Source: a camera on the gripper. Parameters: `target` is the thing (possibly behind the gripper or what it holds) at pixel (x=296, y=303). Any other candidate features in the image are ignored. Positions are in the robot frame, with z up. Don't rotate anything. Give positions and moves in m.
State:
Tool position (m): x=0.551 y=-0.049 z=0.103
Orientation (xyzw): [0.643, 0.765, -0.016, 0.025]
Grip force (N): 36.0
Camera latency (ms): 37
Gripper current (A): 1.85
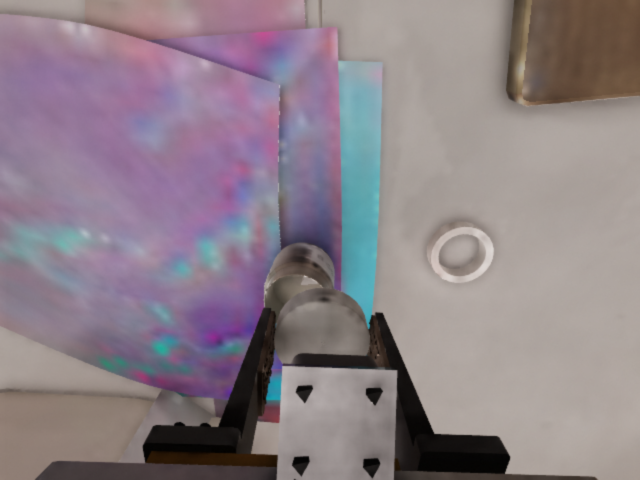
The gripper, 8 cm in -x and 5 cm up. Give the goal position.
x=0.471 y=-0.049 z=0.153

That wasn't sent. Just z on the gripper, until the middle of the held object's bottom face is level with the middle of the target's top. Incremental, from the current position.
x=0.000 y=0.000 z=-0.041

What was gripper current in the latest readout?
1.85 A
